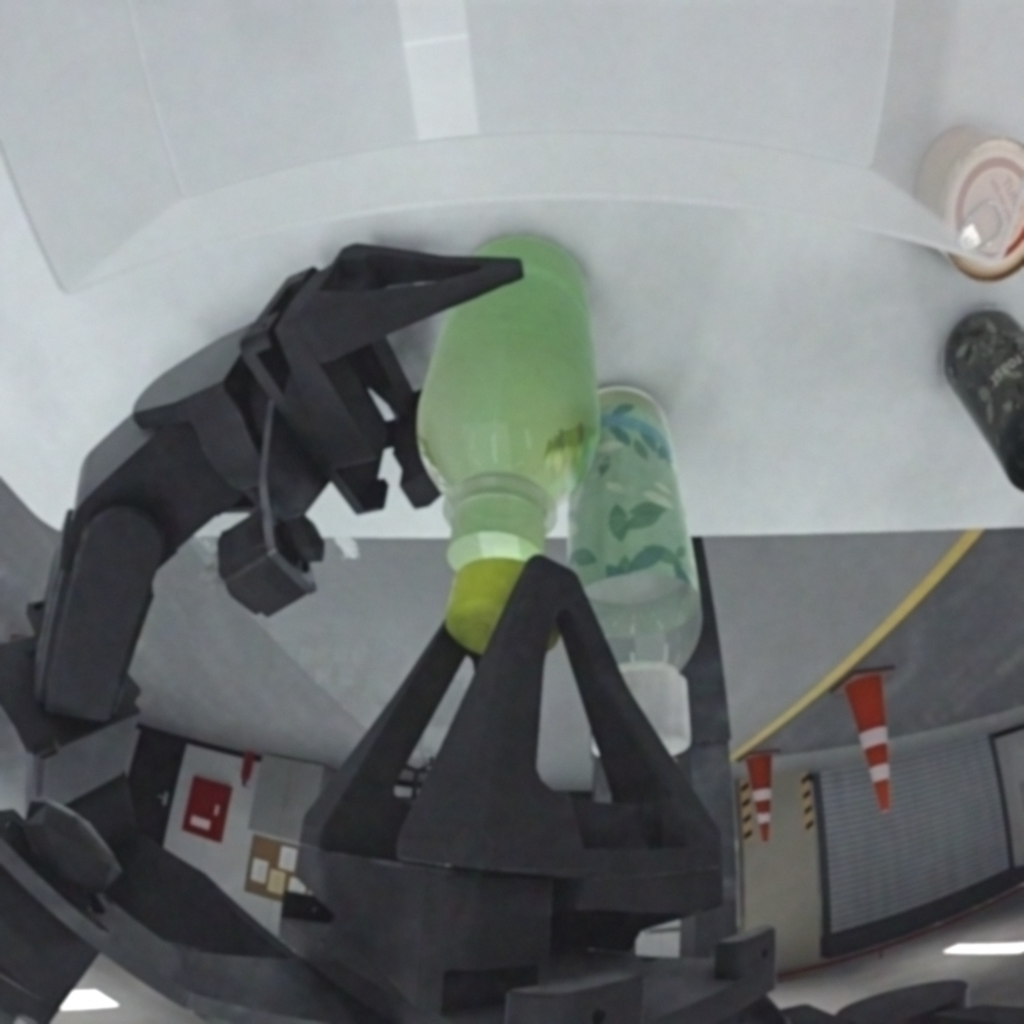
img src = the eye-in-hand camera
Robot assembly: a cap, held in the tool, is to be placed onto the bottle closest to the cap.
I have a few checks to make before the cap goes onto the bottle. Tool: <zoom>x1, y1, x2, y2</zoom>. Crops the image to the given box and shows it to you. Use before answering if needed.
<zoom>430, 480, 630, 680</zoom>
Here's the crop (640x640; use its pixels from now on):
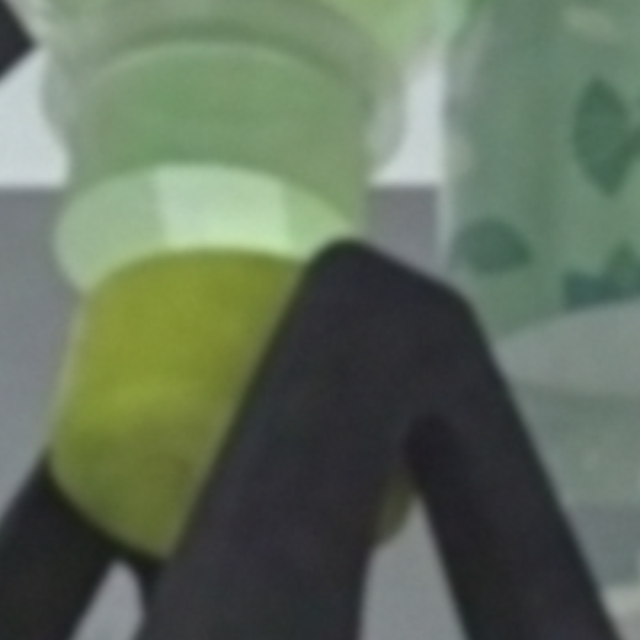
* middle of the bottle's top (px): (208, 258)
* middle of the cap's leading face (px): (253, 356)
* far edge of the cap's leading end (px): (242, 444)
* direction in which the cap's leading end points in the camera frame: [0.14, -0.74, 0.66]
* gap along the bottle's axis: 6 mm
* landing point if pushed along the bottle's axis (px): (257, 297)

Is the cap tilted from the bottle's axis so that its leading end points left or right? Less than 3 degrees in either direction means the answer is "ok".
right

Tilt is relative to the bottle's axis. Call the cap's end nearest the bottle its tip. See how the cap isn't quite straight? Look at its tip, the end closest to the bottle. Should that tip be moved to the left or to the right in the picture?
Left

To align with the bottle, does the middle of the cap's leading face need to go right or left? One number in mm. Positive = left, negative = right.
4

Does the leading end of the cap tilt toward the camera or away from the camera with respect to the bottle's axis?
away

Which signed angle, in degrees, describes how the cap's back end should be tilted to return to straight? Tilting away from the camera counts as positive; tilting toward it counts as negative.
+3°

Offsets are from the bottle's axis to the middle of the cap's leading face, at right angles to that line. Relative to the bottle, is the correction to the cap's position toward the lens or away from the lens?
Toward the lens
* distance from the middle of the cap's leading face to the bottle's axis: 7 mm
